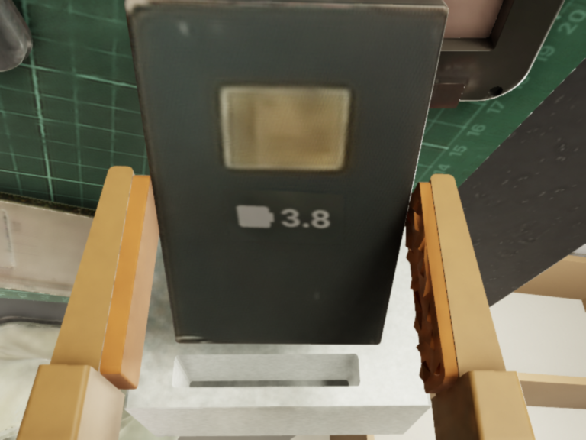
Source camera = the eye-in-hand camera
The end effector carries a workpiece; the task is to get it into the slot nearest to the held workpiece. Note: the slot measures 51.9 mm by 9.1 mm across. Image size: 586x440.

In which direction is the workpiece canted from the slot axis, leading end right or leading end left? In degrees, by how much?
Left, 3 deg
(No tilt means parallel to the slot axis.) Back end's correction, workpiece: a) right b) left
b
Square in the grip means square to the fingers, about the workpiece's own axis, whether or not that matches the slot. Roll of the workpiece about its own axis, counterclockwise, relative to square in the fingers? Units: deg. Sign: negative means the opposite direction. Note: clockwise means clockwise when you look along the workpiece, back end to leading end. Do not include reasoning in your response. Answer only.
0
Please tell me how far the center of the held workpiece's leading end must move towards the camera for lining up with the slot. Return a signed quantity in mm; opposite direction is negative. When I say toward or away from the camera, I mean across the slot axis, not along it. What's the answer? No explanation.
-1.1
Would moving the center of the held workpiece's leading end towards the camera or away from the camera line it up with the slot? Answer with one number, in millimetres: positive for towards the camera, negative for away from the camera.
-1.1
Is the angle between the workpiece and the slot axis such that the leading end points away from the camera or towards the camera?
Towards
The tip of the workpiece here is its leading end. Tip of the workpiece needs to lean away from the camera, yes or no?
Yes
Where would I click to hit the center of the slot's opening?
[266, 370]
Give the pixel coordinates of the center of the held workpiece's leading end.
[278, 338]
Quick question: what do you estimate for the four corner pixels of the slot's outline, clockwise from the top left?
[174, 354], [358, 353], [360, 386], [171, 387]
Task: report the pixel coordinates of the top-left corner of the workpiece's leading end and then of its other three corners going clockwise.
[178, 329], [377, 332], [380, 347], [175, 344]
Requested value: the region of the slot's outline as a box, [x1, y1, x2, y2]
[171, 353, 360, 387]
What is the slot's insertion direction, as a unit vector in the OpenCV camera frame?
[-0.01, 0.52, 0.85]
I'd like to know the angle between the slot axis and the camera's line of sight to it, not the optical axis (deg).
16 deg
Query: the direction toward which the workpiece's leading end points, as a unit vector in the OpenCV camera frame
[-0.03, 0.78, 0.62]
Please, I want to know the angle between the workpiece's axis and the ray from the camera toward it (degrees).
39 deg
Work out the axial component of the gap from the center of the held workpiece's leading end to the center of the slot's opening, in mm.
28.8 mm
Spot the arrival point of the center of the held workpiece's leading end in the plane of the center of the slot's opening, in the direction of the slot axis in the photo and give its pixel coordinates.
[279, 373]
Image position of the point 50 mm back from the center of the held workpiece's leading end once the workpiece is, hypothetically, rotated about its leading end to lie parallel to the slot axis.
[274, 229]
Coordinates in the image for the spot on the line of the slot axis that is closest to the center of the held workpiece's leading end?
[262, 335]
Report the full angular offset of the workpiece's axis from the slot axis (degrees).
20 deg
